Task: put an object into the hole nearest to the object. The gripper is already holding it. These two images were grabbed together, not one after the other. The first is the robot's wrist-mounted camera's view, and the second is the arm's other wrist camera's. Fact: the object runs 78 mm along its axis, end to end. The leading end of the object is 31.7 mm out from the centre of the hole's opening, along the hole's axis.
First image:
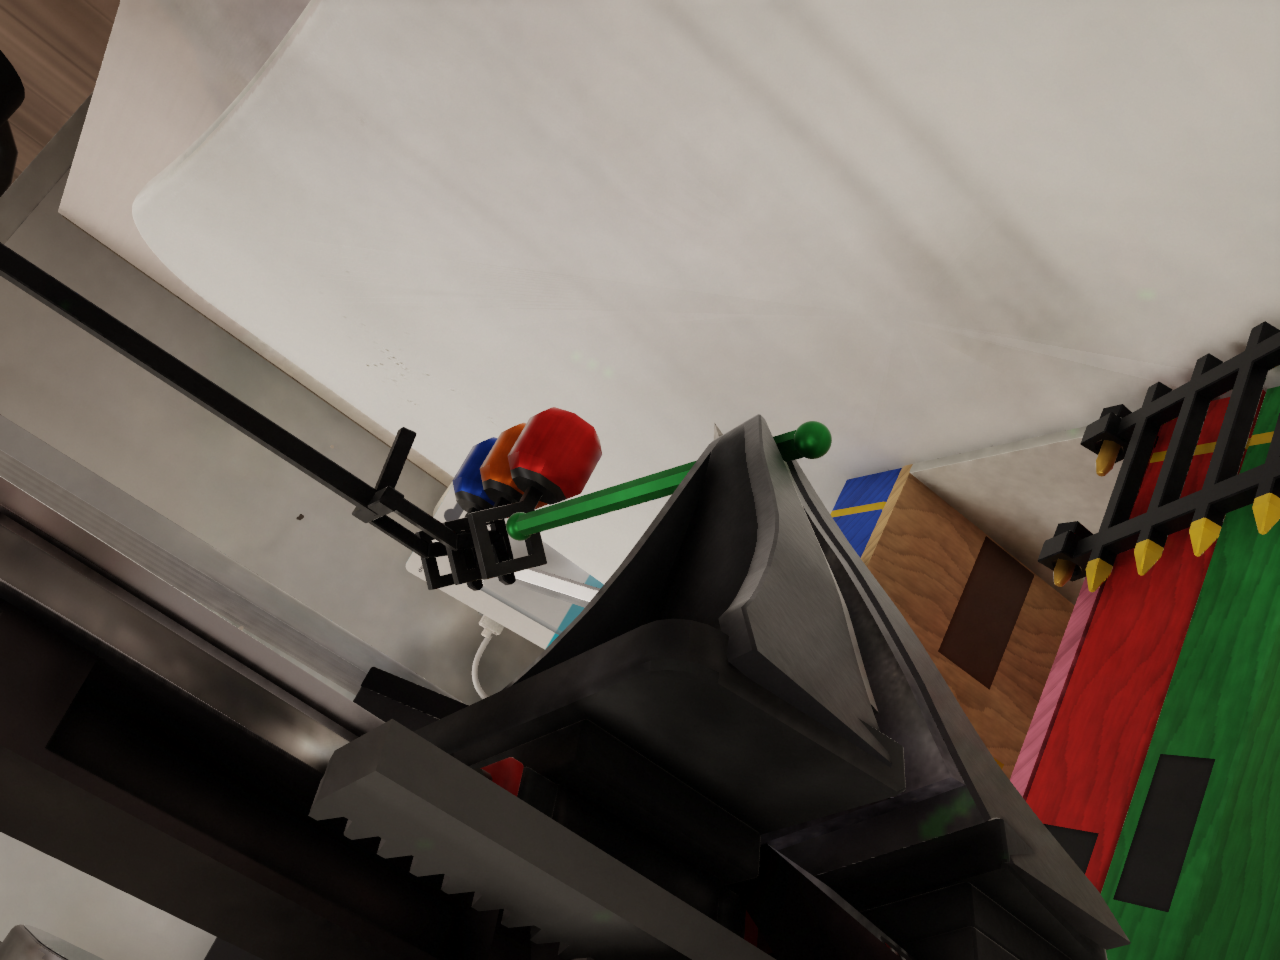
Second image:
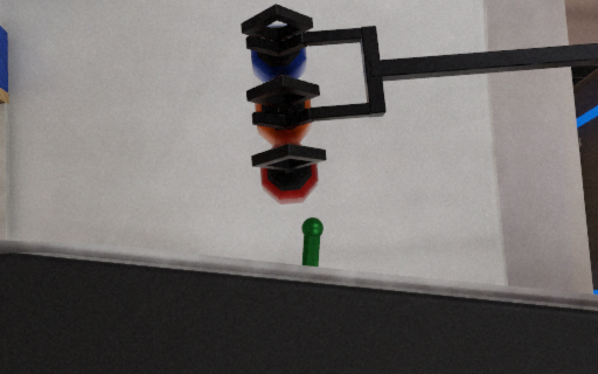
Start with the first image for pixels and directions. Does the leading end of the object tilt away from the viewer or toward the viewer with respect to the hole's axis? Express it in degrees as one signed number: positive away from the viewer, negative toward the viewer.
-13
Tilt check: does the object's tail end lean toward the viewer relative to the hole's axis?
no
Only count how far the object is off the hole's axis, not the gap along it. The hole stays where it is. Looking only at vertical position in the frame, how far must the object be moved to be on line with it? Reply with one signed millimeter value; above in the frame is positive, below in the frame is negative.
-2 mm
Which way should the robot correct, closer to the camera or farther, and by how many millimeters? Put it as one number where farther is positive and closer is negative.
+5 mm
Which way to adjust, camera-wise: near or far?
Far.
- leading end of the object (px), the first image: [512, 528]
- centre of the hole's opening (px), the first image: [481, 546]
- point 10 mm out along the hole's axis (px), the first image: [497, 541]
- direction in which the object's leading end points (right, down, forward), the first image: [-0.65, 0.20, 0.74]
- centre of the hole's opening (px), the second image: [283, 98]
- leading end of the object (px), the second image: [313, 217]
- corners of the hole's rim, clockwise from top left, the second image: [260, 100], [283, 90], [306, 96], [283, 105]
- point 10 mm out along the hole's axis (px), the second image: [286, 135]
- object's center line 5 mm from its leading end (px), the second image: [311, 237]
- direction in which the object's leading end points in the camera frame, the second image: [0.07, -1.00, 0.00]
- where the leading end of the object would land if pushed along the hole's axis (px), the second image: [301, 93]
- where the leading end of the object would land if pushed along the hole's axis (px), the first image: [457, 544]
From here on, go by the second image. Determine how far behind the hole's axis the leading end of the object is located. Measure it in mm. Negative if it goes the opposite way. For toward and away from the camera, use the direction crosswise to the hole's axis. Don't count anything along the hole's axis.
-2
